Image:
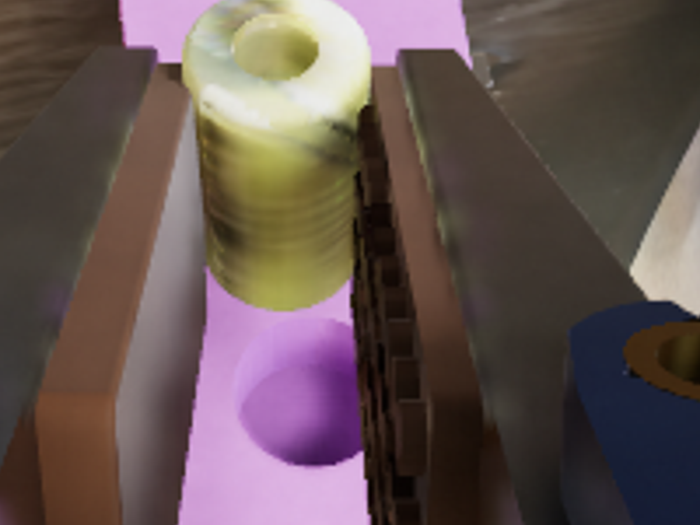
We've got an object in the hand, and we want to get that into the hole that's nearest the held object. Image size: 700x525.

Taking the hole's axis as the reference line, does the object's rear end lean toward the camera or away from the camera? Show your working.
Leading end at (282, 251)
20 mm back along its center line: (278, 77)
If it were straight, that would be at (282, 122)
The difference has a component of 48.2 px away from the camera
At about 12.82 px/mm, that's 48.2 / 12.82 = 3.8 mm
Its rear end leans asin(3.8 / 20) = 11° that way, so its leading end points toward the camera
So: away

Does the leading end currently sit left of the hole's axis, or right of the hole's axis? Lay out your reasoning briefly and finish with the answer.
Leading end at (282, 251), hole at (311, 390)
Gap along the axis ≈ 28.9 mm
Pushed straight in, it lands at (282, 375)
Its miss has a component of 30.2 px left
Scale that way ≈ 9.87 px/mm
Offset = 30.2 / 9.87 = 3.1 mm
So: left

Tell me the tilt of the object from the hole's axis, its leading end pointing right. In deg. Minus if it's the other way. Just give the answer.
1

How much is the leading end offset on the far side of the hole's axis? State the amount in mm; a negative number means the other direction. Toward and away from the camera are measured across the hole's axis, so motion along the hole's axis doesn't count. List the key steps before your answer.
Leading end at (282, 251), hole at (311, 390)
Gap along the axis ≈ 28.9 mm
Pushed straight in, it lands at (282, 375)
Its miss has a component of 13.9 px away from the camera
Scale that way ≈ 9.27 px/mm
Offset = 13.9 / 9.27 = 1.5 mm
So: 1.5

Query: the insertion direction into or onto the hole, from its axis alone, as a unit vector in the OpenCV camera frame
[-0.02, 0.31, 0.95]

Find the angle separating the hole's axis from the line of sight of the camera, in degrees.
20 degrees

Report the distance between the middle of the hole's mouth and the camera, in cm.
13.9 cm

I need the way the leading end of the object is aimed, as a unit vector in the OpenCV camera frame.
[0.00, 0.49, 0.87]
